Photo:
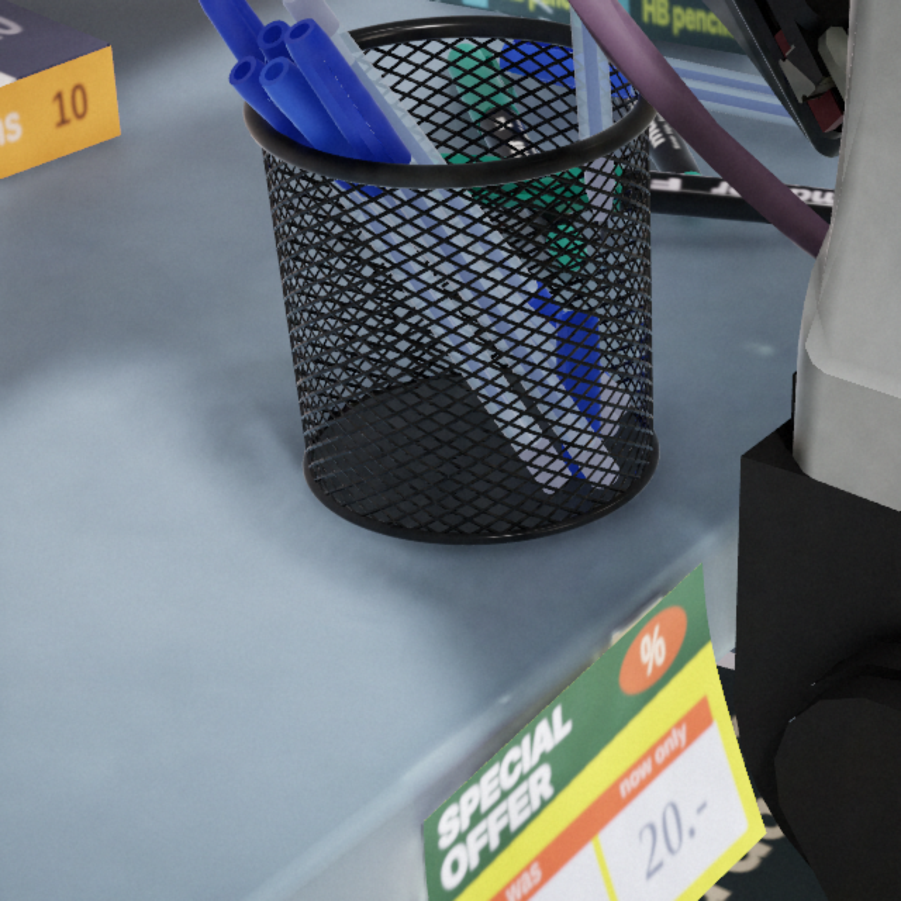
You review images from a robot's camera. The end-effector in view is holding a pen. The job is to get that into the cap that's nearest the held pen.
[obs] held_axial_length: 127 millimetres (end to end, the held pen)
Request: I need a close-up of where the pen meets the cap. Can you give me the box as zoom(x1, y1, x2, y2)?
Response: zoom(510, 130, 740, 360)
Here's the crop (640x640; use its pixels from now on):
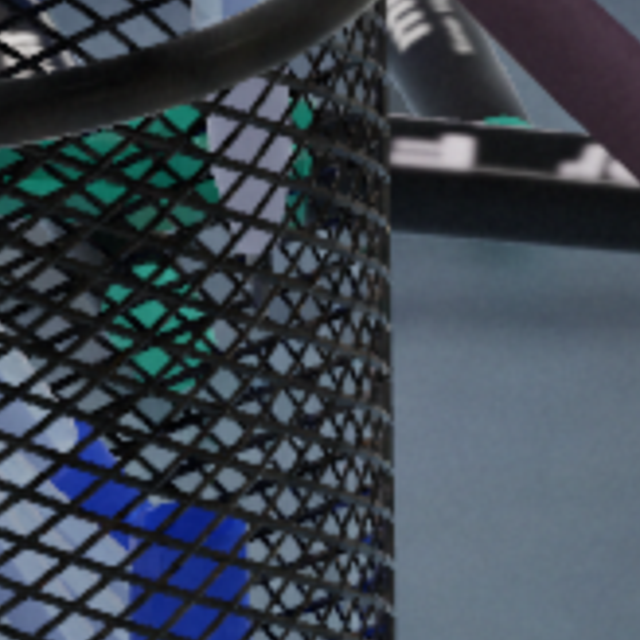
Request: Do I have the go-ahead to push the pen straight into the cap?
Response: No. Tilt the pen's top 2 deg right and 2 deg towards the camera, pivoting on its leading end. Move the pen 0.0066 m left and 0.0039 m towards the camera. Then guide it straight in.
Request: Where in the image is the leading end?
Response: [263, 316]
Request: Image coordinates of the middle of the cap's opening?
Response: [188, 522]
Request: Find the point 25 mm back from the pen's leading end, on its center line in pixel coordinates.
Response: [241, 25]
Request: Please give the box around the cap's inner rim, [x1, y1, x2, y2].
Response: [141, 502, 235, 542]
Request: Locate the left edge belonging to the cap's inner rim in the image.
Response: [141, 524]
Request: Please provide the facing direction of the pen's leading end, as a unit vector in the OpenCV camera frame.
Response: [0.09, 0.90, 0.43]
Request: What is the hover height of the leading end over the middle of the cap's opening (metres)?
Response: 0.0163 m
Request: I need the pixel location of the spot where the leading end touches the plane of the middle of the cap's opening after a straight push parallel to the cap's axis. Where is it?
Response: [268, 499]
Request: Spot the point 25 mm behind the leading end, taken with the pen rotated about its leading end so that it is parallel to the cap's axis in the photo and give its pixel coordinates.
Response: [254, 29]
